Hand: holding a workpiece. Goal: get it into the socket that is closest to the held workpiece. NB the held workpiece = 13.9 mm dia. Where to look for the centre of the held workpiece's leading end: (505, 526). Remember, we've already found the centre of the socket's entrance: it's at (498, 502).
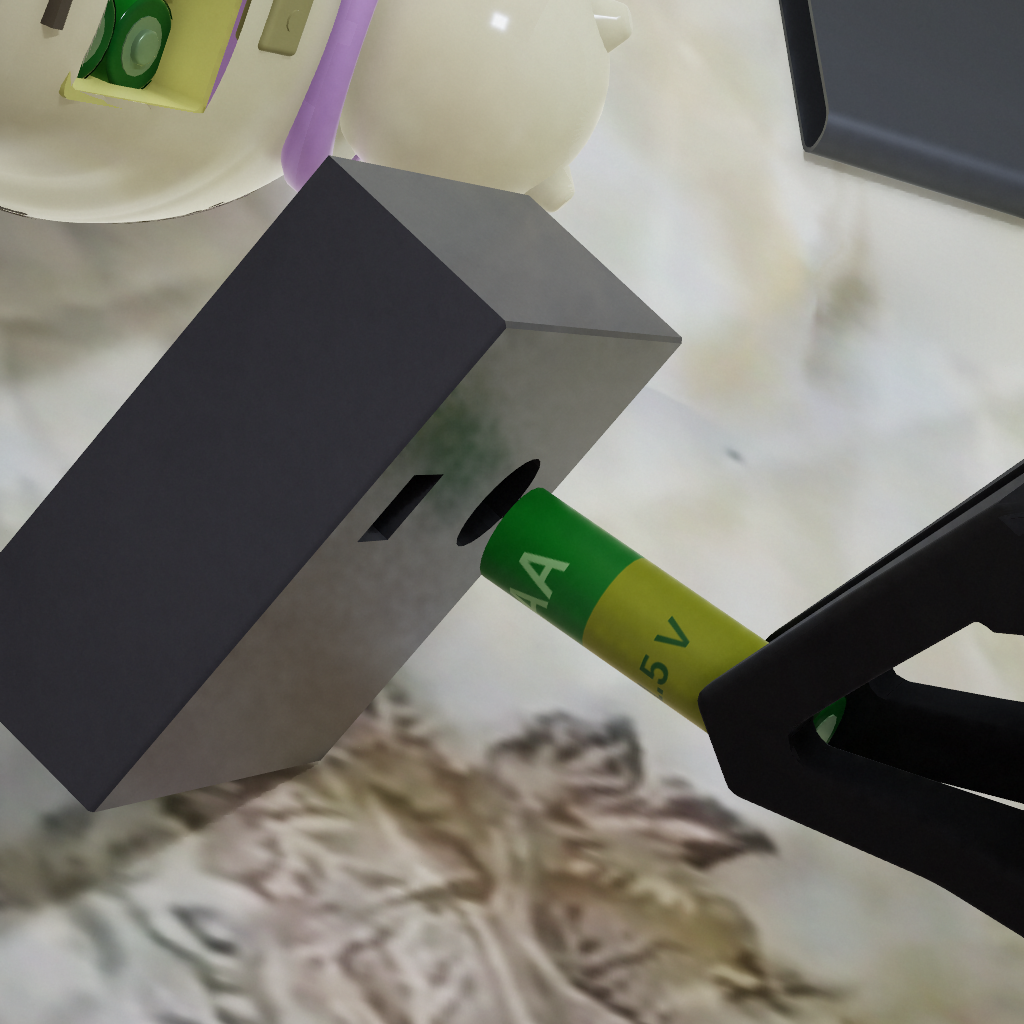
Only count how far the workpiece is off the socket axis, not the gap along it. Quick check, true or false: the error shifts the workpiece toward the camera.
True

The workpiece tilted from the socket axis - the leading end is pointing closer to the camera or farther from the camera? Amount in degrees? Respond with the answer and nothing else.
farther, 7°

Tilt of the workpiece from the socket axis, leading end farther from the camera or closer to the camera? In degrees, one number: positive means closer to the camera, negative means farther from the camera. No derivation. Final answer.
-7
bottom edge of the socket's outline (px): (457, 545)
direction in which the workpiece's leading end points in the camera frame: [-0.78, -0.54, 0.32]
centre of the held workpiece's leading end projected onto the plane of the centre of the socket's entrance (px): (483, 506)
